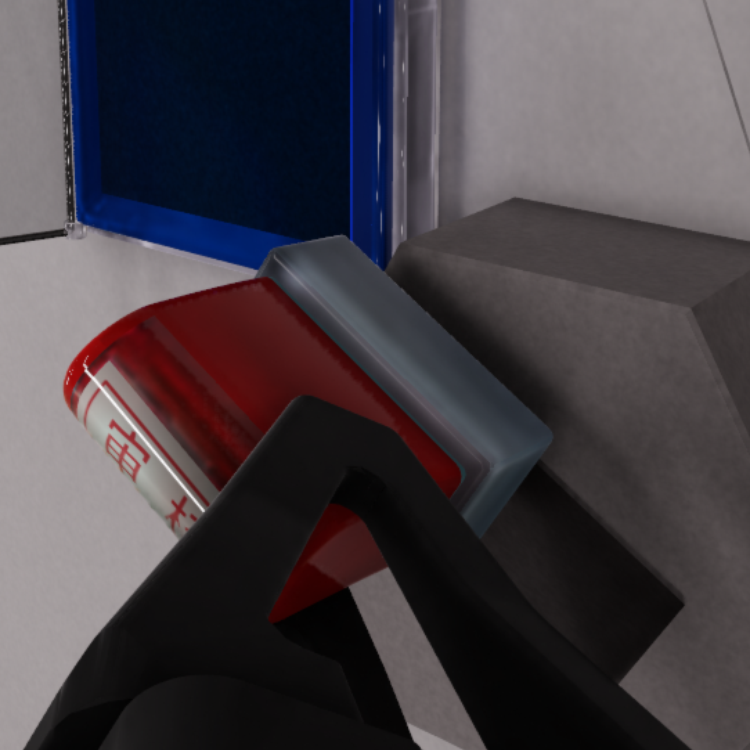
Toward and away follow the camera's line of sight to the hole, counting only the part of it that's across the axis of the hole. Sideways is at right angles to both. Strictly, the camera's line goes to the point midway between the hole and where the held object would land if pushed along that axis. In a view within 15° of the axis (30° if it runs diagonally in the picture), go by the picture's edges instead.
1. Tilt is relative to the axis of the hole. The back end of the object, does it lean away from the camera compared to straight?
No
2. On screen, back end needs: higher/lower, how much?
Lower, 4°
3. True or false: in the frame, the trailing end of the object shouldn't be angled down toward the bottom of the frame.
False
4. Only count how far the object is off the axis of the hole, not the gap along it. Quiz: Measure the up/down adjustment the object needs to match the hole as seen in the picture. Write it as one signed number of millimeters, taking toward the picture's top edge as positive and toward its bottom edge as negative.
-28.3 mm
